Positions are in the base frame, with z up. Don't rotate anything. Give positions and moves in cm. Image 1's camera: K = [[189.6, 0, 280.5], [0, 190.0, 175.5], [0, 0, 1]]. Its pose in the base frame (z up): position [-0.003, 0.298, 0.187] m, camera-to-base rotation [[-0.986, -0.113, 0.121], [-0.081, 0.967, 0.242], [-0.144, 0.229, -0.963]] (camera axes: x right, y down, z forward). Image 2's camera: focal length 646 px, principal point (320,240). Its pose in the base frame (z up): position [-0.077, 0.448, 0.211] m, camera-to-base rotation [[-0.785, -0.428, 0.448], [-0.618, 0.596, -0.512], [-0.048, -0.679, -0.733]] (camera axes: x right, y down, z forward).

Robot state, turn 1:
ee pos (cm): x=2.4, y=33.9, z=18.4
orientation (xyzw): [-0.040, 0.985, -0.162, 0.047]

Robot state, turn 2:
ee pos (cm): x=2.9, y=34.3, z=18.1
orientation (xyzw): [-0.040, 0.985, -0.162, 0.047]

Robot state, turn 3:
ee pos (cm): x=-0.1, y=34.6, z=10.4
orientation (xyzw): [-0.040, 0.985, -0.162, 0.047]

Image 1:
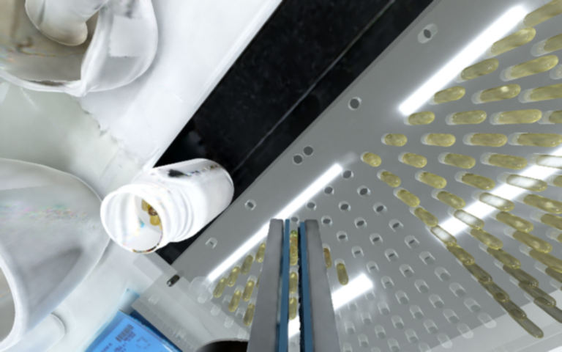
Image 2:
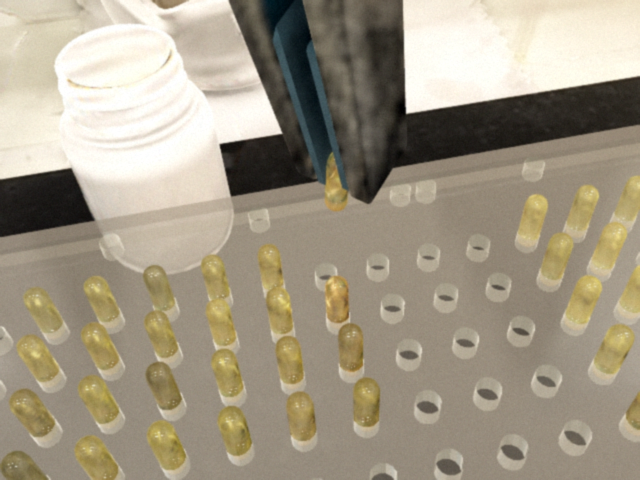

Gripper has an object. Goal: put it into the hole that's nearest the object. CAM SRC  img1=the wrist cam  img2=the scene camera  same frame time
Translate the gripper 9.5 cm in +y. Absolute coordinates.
x=-0.1, y=44.1, z=10.4
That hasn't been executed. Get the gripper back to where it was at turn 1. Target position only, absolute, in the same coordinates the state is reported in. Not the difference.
x=2.4, y=33.9, z=18.4
